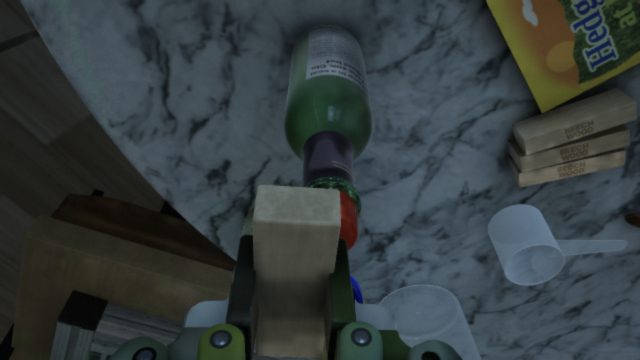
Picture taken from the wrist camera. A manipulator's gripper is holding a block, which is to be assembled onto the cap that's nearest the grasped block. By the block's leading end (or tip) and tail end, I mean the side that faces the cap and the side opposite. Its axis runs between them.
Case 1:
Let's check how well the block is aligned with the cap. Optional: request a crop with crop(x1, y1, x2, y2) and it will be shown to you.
crop(90, 70, 380, 360)
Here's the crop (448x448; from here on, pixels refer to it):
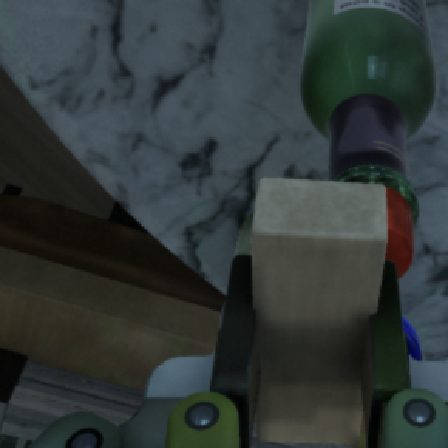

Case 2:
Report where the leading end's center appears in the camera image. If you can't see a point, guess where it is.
(316, 297)

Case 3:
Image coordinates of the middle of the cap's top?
(370, 257)

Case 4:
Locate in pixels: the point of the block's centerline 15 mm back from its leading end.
(314, 353)

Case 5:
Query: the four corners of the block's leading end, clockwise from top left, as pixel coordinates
(259, 174), (386, 180), (358, 389), (262, 386)

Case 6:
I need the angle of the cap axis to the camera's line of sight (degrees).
43.2°

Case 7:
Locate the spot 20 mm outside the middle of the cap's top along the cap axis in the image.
(371, 315)

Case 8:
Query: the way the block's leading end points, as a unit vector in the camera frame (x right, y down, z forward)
[-0.01, -0.67, 0.75]

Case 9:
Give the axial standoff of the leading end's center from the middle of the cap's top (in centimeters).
2.22 cm

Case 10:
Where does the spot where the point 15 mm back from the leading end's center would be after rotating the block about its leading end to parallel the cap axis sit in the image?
(313, 349)

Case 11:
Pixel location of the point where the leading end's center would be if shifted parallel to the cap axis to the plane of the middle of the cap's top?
(319, 233)

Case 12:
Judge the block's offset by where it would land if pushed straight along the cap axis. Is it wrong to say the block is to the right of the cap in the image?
Yes

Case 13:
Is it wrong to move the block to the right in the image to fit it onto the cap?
No

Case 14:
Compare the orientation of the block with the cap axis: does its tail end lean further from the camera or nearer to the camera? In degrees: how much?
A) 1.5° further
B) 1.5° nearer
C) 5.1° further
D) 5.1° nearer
C

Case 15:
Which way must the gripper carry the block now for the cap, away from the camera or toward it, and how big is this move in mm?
Away from the camera, 7.8 mm.

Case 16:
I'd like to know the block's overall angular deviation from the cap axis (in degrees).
5.1°
